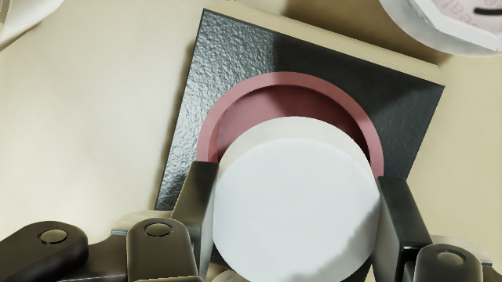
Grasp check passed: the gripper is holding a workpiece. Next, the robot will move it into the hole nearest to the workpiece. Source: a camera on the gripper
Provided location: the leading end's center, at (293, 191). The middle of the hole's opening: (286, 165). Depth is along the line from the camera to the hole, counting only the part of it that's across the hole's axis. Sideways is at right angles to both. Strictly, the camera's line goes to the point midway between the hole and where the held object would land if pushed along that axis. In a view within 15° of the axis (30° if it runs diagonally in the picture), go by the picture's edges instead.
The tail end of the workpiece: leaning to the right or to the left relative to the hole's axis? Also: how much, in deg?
right, 10.8°

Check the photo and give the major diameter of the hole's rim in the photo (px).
165 px

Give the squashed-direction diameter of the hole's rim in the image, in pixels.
152 px

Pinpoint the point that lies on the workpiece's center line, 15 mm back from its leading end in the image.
(294, 216)

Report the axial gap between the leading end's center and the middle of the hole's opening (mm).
15.9 mm

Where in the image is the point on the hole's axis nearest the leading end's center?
(276, 184)

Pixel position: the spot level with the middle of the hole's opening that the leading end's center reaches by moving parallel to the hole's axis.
(301, 171)
